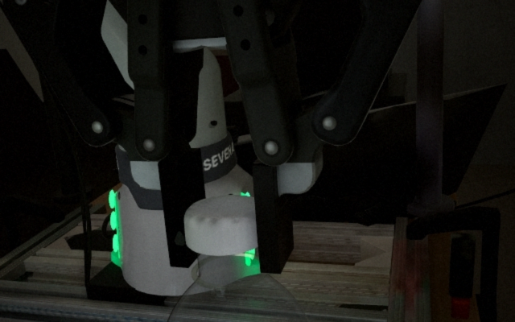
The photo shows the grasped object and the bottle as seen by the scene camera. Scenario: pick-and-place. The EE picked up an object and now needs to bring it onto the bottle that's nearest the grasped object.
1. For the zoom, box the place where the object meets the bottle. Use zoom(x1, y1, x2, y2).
zoom(170, 170, 300, 300)
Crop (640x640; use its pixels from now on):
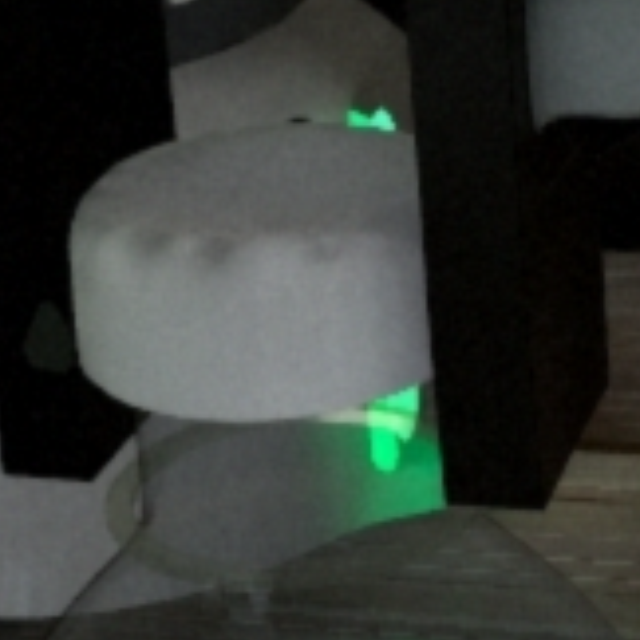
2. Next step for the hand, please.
Move the object 1.9 mm to the far side. Then push it straight on.
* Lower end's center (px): x=282, y=336
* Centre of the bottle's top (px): x=286, y=355
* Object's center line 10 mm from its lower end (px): x=269, y=202
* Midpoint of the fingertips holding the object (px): x=310, y=430
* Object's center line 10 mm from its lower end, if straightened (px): x=270, y=203
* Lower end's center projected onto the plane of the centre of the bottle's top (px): x=284, y=366
